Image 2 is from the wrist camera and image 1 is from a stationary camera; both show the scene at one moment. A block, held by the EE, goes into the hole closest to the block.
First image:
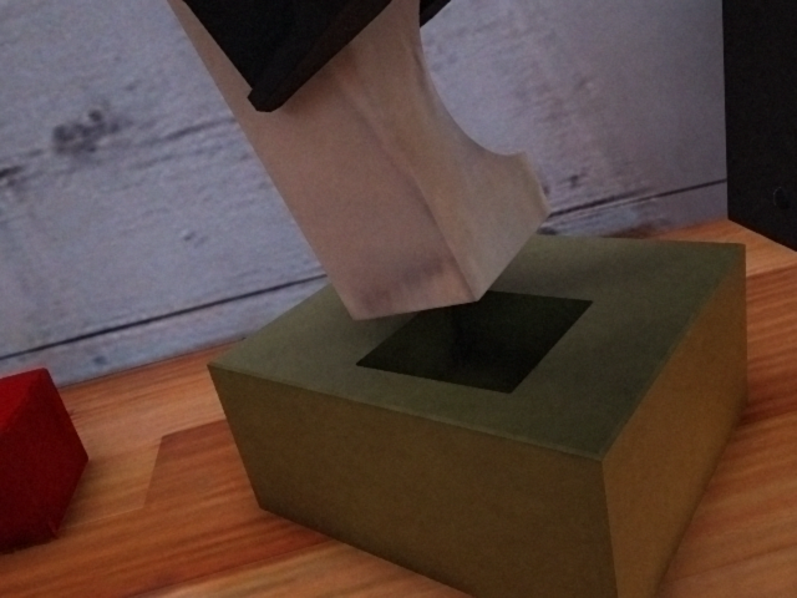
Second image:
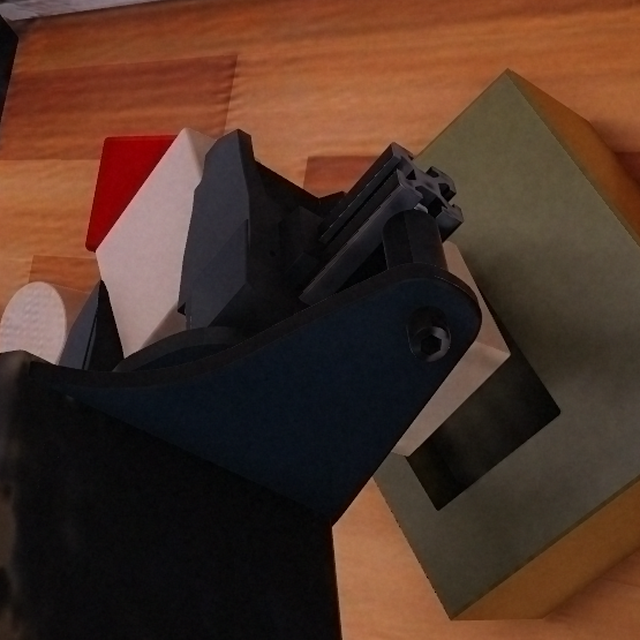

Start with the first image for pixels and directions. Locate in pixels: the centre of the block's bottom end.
(453, 268)

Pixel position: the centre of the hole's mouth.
(475, 332)

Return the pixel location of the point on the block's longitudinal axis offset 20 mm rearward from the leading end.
(403, 172)

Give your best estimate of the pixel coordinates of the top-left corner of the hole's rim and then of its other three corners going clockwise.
(354, 364), (451, 286), (594, 301), (508, 396)

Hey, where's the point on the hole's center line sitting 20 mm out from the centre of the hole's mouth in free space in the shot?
(455, 229)

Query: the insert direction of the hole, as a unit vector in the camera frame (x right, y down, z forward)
[0.21, 0.89, 0.40]

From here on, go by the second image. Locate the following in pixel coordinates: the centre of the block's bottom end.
(432, 350)

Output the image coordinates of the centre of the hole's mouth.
(456, 398)

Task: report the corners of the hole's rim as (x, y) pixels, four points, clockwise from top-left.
(362, 385), (477, 284), (562, 412), (435, 513)

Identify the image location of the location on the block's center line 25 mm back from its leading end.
(330, 315)

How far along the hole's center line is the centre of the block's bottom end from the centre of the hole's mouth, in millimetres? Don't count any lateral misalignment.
10 mm

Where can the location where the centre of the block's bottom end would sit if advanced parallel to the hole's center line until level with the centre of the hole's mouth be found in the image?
(460, 358)

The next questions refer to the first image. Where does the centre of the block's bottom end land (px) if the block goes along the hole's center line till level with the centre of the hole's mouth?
(462, 316)

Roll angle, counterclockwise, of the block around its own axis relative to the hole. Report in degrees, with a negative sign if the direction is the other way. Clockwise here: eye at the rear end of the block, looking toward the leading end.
0.3

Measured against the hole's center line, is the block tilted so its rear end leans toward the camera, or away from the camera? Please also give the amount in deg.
2.2 degrees away

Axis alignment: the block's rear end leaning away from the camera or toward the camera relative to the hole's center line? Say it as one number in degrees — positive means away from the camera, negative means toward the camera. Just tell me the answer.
2.2

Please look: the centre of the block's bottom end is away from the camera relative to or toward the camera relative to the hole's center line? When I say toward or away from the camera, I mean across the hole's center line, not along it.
away

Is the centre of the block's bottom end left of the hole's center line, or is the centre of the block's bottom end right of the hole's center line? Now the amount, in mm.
2 mm left

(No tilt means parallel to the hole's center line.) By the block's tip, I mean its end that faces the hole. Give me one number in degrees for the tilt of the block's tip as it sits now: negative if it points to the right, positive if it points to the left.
-15.7°

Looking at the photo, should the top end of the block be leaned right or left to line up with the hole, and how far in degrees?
Right, 15.7°
